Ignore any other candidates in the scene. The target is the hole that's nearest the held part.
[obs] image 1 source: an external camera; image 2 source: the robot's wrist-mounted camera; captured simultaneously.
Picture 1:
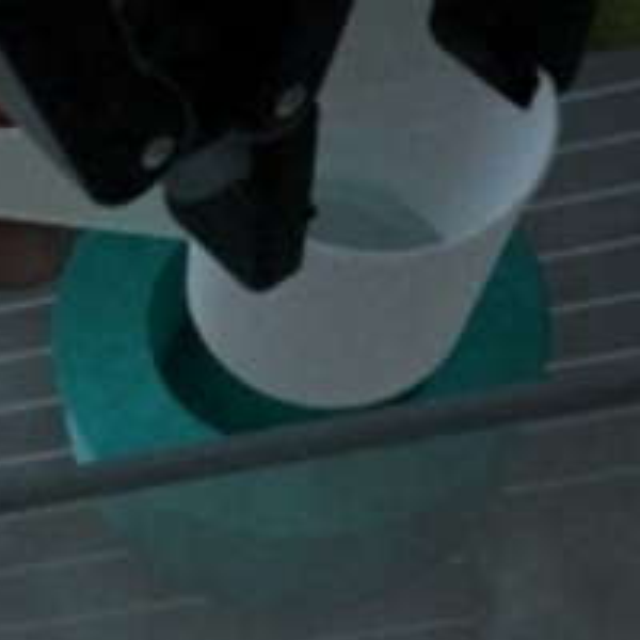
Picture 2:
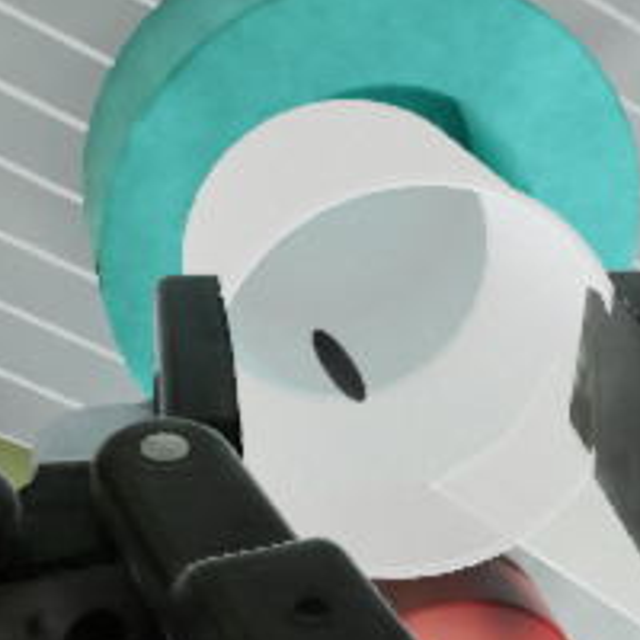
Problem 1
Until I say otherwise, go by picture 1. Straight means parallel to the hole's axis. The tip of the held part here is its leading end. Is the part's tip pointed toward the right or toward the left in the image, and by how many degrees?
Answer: Toward the left, 6°
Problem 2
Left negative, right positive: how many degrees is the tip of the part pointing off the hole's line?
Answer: -6°
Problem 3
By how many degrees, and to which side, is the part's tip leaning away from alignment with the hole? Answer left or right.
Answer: 6 degrees, left
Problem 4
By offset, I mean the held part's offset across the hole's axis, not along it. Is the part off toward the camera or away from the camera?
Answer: away from the camera
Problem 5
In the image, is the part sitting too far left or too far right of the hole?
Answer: Right
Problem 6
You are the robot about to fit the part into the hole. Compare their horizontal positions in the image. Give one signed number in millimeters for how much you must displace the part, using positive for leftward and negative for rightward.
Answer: +5 mm
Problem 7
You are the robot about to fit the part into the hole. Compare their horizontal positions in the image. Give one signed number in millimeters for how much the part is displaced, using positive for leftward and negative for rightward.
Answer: -5 mm
